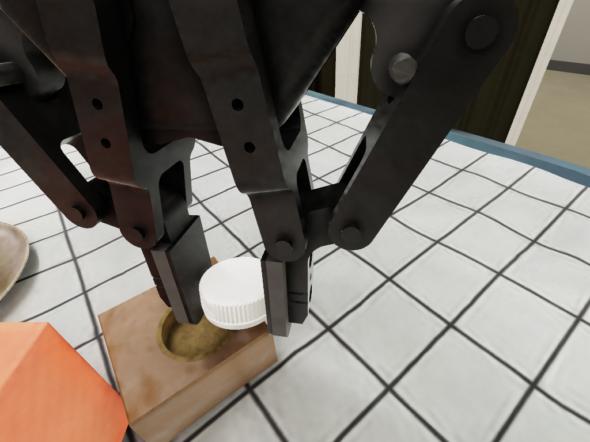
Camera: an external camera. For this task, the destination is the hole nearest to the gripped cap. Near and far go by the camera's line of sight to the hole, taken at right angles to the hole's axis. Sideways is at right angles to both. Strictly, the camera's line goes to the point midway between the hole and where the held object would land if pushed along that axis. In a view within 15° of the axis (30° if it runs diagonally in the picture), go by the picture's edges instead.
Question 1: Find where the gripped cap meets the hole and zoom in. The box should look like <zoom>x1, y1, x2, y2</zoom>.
<zoom>100, 142, 400, 442</zoom>
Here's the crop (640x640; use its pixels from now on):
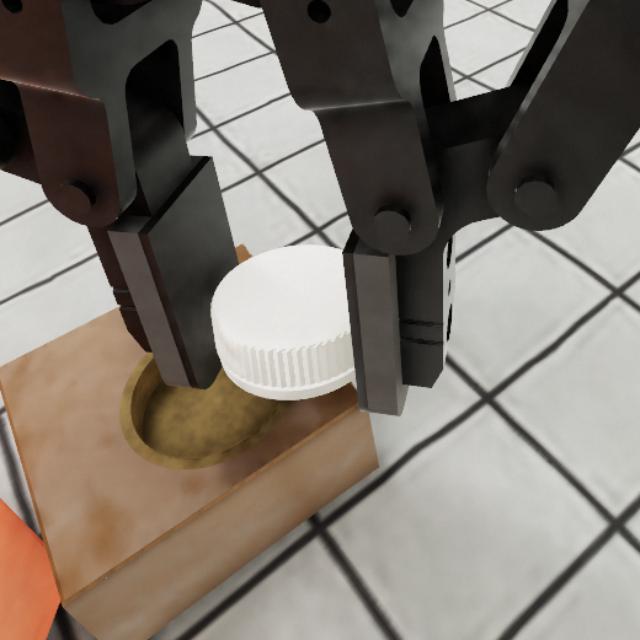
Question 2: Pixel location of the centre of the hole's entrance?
[209, 384]
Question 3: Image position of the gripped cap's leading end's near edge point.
[328, 394]
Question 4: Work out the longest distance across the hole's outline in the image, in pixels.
166 px
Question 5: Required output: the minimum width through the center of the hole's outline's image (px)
122 px
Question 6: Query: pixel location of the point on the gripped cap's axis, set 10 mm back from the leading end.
[296, 297]
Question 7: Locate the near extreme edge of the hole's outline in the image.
[228, 449]
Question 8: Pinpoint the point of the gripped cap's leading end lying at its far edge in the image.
[279, 296]
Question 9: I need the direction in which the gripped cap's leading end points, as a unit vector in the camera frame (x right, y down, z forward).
[0.02, 0.89, 0.46]
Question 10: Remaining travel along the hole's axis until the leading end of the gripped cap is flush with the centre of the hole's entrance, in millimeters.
15 mm
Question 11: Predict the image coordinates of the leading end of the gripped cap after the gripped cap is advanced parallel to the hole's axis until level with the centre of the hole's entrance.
[314, 385]
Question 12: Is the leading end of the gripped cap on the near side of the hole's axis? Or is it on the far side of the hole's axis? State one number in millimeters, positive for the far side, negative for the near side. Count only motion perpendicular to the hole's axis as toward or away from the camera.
-10
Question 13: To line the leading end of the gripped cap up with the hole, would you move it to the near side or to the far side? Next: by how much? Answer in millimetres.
far side, 10 mm
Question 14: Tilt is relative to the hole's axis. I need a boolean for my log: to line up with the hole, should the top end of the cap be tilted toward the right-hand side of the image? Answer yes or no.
no
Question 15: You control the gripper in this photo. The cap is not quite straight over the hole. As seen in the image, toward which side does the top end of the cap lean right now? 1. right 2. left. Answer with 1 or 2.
1
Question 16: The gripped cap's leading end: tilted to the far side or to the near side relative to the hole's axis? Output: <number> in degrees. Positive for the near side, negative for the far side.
9
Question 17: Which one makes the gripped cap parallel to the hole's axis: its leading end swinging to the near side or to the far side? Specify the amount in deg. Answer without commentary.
far side, 9°
